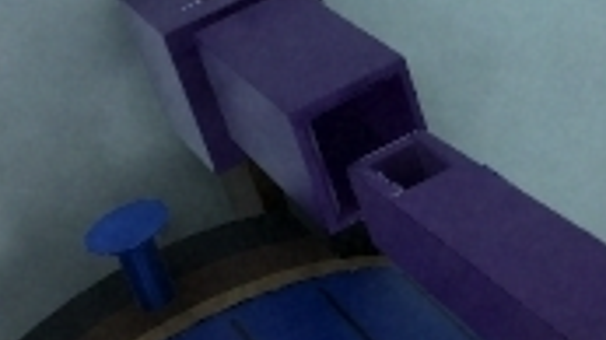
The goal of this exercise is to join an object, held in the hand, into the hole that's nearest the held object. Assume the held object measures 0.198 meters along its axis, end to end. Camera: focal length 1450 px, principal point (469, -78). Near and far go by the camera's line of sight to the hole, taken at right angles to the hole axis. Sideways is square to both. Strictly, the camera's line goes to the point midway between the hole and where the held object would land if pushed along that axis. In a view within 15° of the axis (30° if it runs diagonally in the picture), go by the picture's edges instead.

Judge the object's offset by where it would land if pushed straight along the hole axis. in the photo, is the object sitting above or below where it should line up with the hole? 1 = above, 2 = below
2
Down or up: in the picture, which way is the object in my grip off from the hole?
down
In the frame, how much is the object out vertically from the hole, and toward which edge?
2 mm, toward the bottom edge
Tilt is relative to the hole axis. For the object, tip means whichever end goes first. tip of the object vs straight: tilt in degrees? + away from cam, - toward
+6°
